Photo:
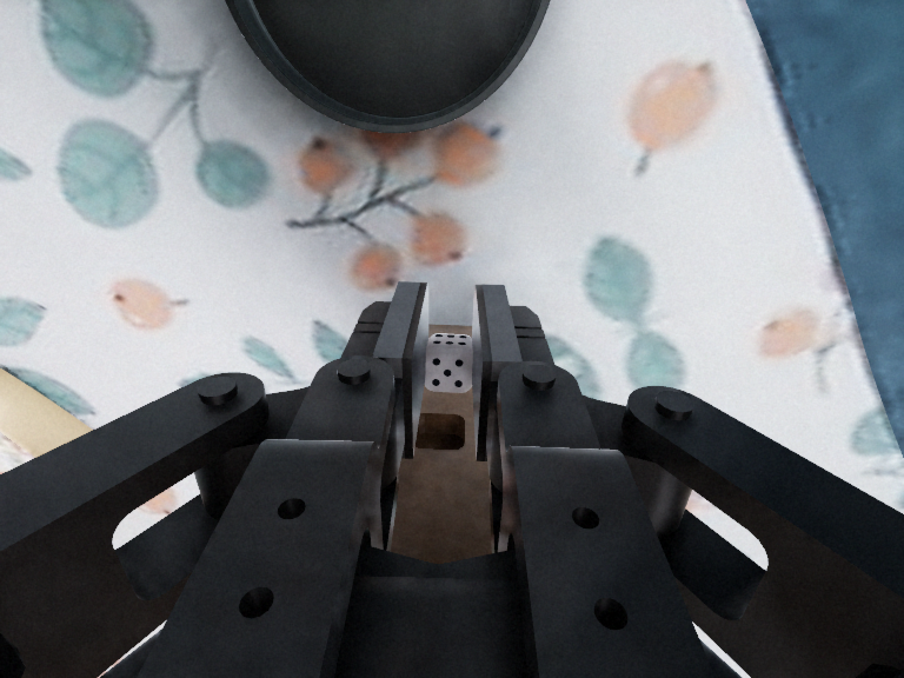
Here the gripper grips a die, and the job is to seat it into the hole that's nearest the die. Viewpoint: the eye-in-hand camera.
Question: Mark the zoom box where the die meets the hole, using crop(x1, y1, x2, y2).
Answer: crop(350, 310, 530, 490)
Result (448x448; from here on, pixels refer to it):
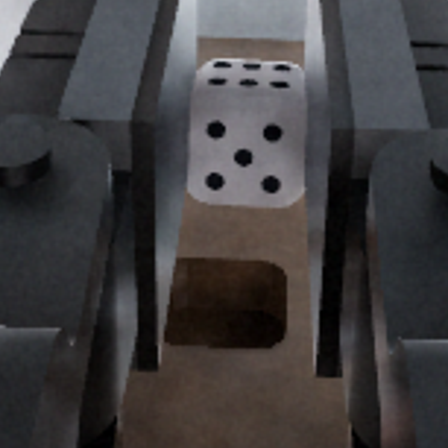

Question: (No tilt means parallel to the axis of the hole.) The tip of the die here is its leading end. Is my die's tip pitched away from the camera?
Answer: No.

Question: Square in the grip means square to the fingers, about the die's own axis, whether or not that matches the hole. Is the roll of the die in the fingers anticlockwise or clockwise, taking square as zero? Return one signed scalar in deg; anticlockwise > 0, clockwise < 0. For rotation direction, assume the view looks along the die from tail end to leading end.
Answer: -3.5

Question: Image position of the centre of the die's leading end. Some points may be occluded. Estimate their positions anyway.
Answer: (247, 187)

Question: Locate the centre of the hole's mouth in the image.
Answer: (220, 300)

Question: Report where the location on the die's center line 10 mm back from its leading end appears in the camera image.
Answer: (249, 95)

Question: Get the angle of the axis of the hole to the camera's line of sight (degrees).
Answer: 49.5

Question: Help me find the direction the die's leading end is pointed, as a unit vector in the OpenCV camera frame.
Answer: [-0.03, 0.93, 0.36]

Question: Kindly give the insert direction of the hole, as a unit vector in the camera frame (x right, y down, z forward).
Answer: [-0.03, 0.87, 0.50]

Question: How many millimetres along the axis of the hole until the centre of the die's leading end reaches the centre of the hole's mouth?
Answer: 14.8 mm

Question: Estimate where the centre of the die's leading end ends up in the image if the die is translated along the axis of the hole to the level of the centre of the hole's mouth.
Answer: (243, 300)

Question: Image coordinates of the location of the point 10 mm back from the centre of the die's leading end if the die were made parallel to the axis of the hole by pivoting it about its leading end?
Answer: (249, 102)
